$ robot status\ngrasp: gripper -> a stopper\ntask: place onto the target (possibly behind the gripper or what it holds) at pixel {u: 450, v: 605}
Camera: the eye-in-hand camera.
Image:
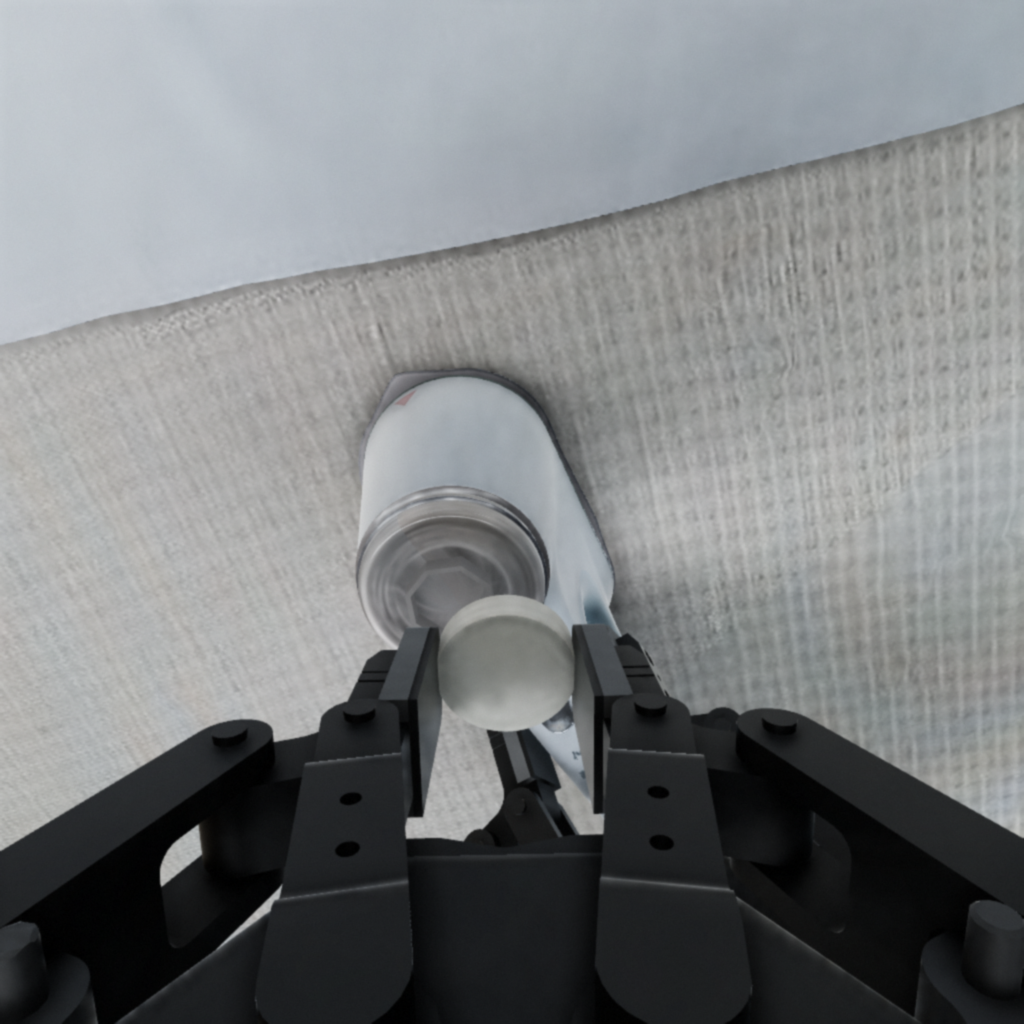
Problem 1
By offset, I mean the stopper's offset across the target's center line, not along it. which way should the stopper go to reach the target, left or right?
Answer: left

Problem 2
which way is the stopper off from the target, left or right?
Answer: right

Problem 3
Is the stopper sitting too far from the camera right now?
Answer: No

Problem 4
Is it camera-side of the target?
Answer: Yes.
